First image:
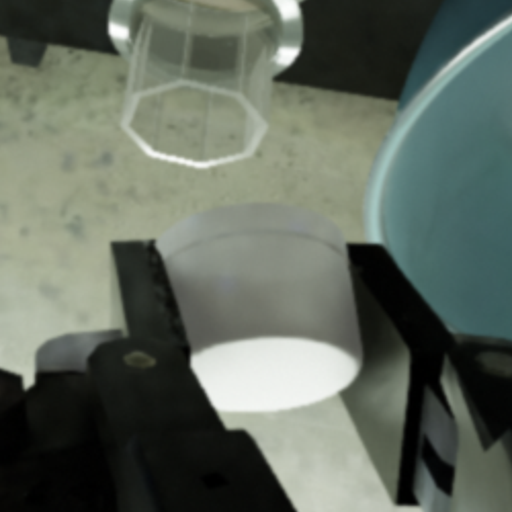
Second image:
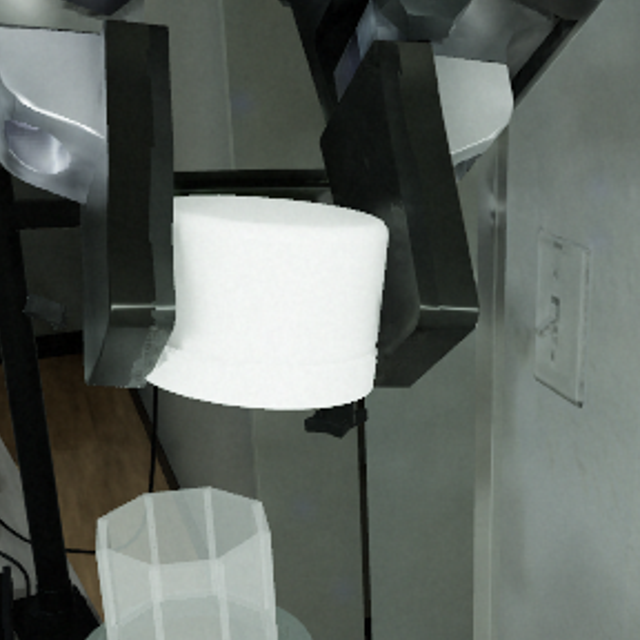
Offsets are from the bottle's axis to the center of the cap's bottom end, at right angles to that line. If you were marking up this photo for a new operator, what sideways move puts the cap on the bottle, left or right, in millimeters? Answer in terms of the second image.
Left, 11 mm

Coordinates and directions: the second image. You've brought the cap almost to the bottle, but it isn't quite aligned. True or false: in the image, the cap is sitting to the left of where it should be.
False

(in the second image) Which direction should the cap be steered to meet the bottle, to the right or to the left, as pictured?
It should be steered to the left.

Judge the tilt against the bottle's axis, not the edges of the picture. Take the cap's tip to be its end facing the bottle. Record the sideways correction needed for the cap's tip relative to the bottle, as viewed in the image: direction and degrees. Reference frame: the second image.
Right, 9°

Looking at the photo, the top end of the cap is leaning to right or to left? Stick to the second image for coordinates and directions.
right

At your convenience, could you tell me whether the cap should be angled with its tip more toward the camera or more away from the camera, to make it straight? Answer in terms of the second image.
Away

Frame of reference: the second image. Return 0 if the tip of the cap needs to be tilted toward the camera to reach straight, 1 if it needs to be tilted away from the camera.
1
